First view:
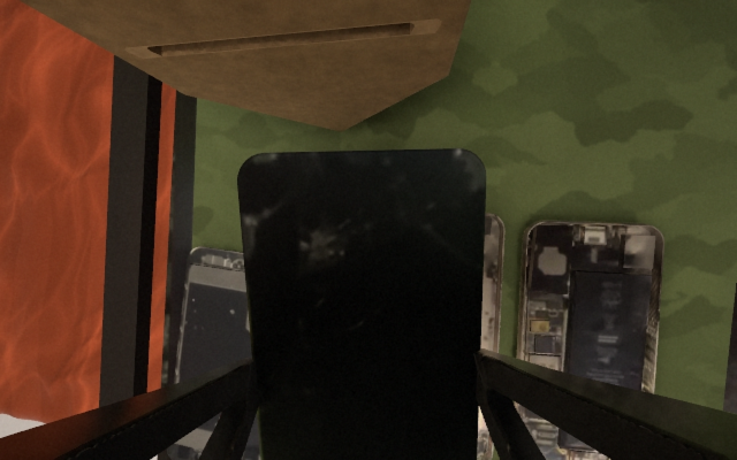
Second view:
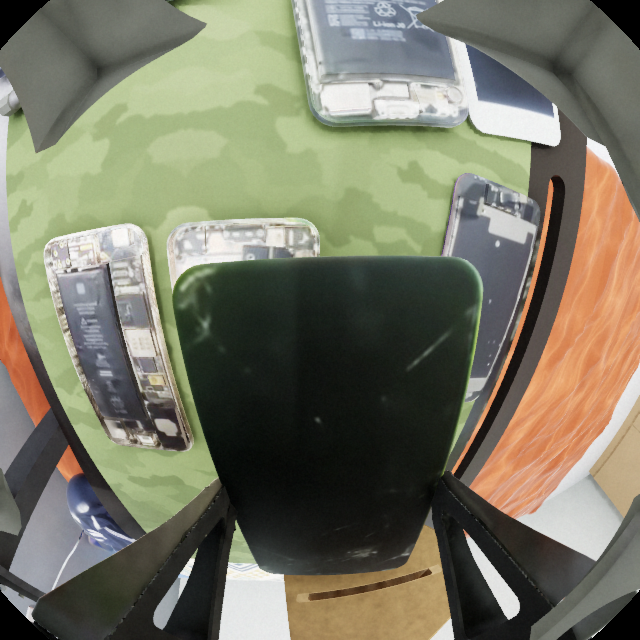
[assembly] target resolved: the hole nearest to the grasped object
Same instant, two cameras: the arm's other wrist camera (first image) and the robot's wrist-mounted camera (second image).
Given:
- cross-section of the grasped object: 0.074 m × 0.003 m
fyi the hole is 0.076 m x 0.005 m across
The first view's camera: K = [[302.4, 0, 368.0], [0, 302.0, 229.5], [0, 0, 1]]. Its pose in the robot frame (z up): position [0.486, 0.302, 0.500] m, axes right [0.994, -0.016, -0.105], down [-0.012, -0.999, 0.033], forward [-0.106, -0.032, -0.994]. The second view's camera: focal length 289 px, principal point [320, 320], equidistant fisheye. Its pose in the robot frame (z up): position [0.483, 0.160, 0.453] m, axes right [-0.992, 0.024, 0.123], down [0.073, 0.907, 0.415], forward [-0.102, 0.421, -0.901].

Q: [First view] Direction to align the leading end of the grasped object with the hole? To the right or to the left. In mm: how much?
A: Left, 24 mm

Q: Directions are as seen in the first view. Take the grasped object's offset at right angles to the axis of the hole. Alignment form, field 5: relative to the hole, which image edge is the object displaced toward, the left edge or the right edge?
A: Right edge

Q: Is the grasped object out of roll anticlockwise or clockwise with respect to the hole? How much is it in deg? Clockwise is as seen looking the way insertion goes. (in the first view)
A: Clockwise, 7 degrees

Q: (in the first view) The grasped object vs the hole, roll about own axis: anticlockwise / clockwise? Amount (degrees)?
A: Clockwise, 7 degrees

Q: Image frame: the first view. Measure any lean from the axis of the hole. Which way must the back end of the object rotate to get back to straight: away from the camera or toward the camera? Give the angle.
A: Toward the camera, 6°

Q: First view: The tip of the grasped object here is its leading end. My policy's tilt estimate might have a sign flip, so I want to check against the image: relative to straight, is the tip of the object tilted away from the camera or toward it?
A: The tip is tilted toward the camera.

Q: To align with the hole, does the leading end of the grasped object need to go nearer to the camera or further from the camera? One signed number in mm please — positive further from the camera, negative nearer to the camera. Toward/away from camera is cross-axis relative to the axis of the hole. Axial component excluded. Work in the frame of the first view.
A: -1

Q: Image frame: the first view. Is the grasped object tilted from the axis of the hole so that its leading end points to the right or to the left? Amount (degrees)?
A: Left, 1 degree

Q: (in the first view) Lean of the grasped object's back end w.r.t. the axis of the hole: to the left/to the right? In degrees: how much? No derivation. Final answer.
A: Right, 1 degree
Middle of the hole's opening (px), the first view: [276, 40]
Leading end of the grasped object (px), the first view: [361, 150]
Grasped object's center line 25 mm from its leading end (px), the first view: [363, 234]
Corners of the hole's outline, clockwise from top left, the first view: [144, 47], [413, 22], [412, 34], [158, 56]
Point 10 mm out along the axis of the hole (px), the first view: [276, 77]
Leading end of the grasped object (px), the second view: [333, 573]
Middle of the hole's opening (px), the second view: [372, 587]
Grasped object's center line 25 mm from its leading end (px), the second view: [333, 555]
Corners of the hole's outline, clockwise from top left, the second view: [308, 593], [430, 567], [432, 574], [309, 601]
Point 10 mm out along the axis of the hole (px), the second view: [374, 584]
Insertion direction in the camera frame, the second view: [0.02, 0.91, 0.42]
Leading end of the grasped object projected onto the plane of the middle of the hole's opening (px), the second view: [332, 584]
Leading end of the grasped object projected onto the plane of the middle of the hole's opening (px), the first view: [359, 48]
